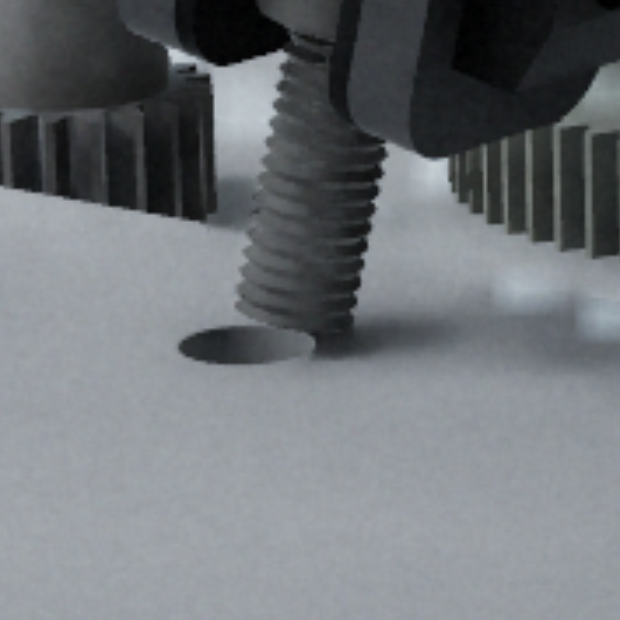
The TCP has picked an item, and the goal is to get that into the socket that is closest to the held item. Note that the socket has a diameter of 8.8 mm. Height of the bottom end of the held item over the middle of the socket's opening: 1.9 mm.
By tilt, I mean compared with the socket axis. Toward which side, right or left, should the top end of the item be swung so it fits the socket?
left
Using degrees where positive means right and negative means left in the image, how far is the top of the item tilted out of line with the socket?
13°
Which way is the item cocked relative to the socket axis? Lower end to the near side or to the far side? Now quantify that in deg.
1 degree to the near side
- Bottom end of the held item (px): [292, 314]
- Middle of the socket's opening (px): [246, 343]
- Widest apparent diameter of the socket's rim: 134 px
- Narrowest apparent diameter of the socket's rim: 39 px
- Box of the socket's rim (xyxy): [179, 324, 313, 363]
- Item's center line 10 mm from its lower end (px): [321, 172]
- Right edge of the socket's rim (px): [314, 341]
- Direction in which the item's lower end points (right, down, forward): [-0.19, 0.94, 0.29]
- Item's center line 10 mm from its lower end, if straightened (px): [287, 170]
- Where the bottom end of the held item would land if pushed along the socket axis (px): [293, 342]
